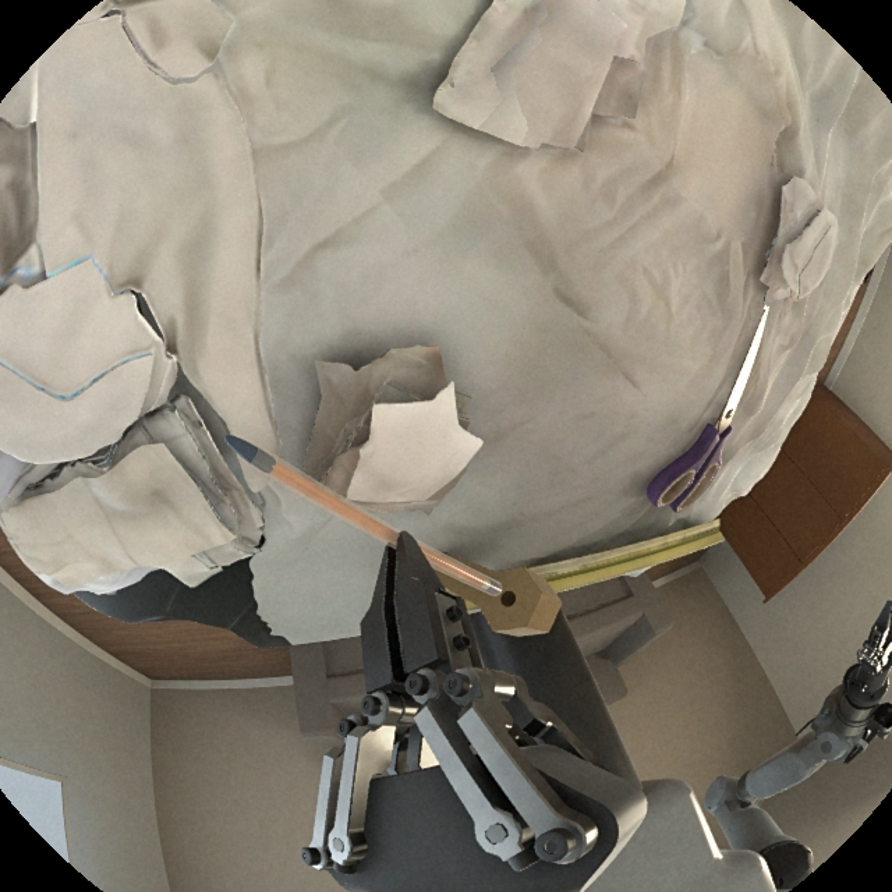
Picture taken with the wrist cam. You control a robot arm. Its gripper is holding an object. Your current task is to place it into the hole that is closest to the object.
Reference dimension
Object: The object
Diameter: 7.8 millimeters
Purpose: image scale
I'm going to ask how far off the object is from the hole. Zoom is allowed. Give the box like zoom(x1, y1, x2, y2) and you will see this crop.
zoom(470, 510, 610, 650)
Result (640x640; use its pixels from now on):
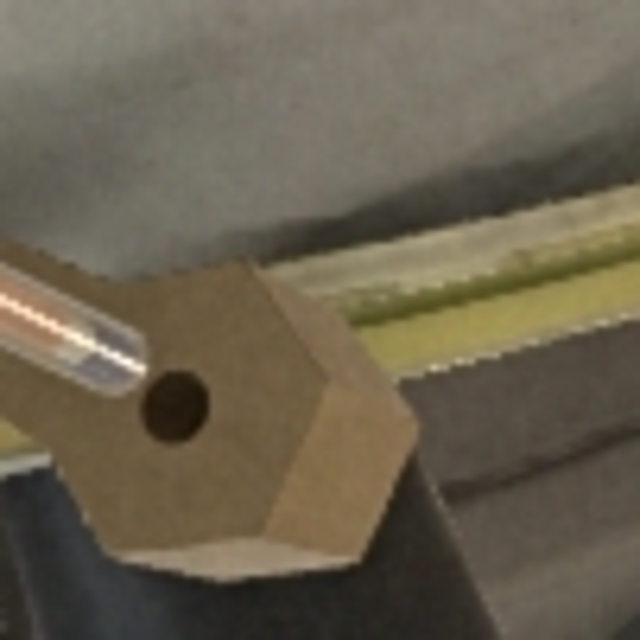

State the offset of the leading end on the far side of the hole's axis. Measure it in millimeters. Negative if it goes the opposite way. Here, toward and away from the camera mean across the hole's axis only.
-10

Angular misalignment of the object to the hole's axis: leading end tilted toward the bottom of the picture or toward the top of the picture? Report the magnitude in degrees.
2° down

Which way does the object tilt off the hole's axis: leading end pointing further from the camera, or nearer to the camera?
nearer

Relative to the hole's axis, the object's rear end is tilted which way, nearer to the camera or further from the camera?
further
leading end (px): [122, 364]
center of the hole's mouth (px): [175, 407]
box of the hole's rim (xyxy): [140, 370, 210, 445]
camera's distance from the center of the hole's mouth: 23.2 cm
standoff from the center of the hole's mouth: 33 mm
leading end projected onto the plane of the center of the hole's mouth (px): [245, 413]
